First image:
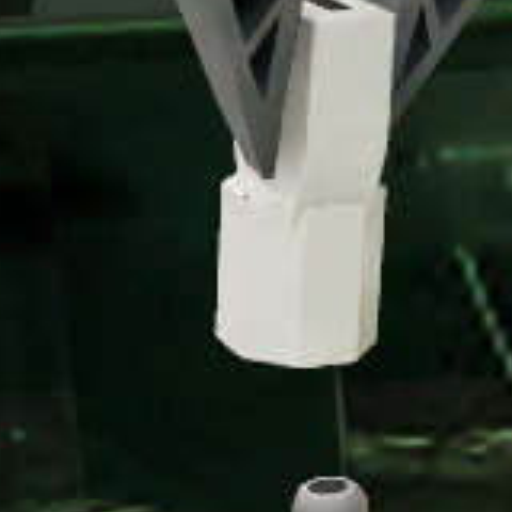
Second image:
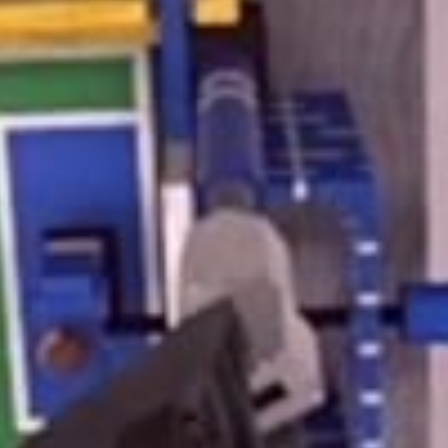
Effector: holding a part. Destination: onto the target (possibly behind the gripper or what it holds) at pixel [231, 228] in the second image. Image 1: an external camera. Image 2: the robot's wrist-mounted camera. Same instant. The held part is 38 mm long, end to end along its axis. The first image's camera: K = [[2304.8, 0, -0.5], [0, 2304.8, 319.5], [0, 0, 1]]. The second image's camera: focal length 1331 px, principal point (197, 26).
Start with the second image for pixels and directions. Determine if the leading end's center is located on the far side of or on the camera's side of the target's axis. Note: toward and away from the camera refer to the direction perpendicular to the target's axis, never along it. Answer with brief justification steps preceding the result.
The second image: leading end at (232, 257), target at (231, 228)
The first image: leading end at (295, 341), target at (327, 486)
Let g be the gap along the axis, d the offset away from the second image's camera, and s the offset to the right in the second image
s ≈ -0.1 mm
In the second image it looks 4.5 mm out along the axis: 0.38 g + 0.93 d = 4.5
In the first image it looks 16.0 mm out along the axis: 0.92 g - 0.06 d + 0.39 s = 16.0
Solving: g = 17.3 mm, d = -2.2 mm
=> Camera's side

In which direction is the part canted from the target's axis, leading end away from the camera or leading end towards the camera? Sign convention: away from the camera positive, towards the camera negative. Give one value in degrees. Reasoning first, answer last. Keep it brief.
If it were straight, the part would be seen about 24° from end-on
It's seen about 31° from end-on
Its back end leans 31 - 24 = 7° away from the camera, so its leading end points towards the camera
=> -7
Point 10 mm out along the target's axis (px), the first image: (320, 402)
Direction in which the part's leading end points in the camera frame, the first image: [-0.01, 0.94, 0.34]
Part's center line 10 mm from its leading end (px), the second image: (233, 293)
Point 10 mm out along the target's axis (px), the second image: (232, 252)
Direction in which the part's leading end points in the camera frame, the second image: [0.00, -0.36, 0.93]
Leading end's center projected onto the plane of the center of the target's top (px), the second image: (230, 215)
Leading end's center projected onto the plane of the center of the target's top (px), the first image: (307, 487)

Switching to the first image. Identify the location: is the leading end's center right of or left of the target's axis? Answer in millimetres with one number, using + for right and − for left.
-2.2
